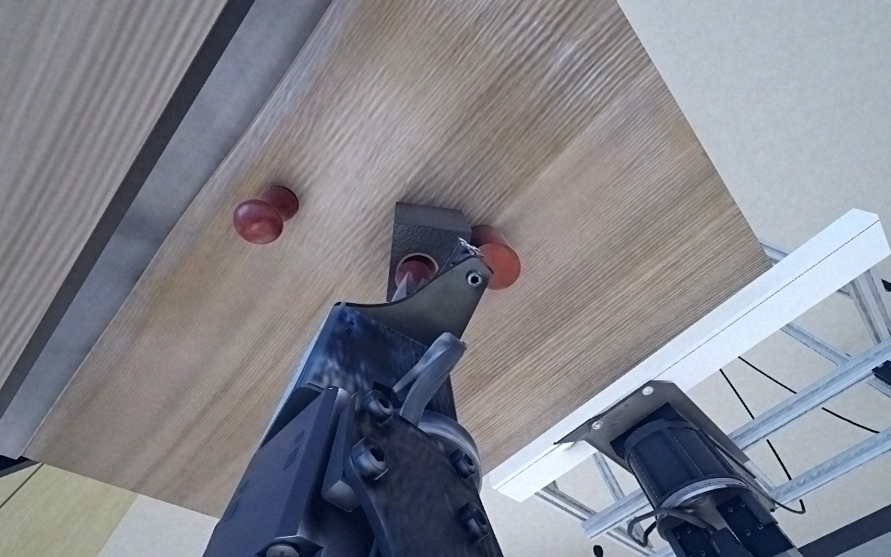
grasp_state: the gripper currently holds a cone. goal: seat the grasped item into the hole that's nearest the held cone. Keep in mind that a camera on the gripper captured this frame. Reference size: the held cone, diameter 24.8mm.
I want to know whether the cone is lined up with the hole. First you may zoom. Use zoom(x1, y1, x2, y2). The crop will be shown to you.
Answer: zoom(370, 220, 470, 320)
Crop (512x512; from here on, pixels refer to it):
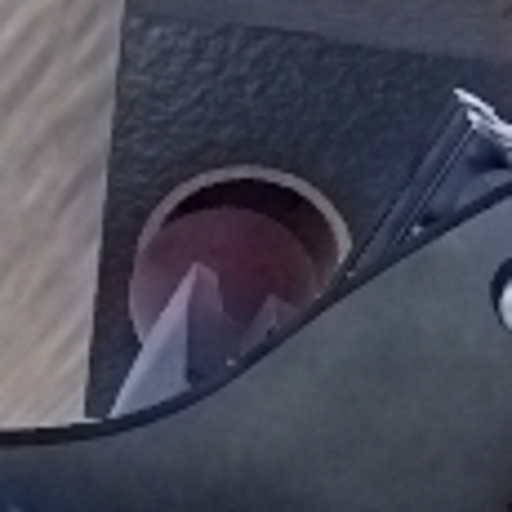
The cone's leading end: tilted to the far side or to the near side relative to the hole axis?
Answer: Far side
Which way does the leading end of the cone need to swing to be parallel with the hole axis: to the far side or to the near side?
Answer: Near side
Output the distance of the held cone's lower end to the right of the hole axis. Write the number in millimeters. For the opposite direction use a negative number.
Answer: -3
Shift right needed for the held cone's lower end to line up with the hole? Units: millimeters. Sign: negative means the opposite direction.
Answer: 3
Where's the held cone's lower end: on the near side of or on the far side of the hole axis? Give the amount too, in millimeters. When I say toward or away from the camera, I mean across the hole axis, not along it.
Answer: Far side, 2 mm
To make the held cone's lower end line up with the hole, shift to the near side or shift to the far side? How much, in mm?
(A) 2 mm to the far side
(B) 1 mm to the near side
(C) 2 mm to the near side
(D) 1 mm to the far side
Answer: C
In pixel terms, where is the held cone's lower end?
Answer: [224, 296]
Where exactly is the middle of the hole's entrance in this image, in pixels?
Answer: [245, 266]
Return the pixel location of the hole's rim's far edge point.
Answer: [249, 349]
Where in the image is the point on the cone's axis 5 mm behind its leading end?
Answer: [225, 309]
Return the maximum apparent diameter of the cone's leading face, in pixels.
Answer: 189 px
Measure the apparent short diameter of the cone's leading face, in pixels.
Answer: 176 px
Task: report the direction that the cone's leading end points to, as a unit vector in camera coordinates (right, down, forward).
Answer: [-0.11, -0.33, 0.94]
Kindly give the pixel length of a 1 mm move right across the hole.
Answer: 7.5
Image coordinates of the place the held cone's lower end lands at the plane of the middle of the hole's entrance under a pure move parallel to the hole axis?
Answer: [223, 281]
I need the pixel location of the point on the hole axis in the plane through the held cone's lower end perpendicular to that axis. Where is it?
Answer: [246, 281]
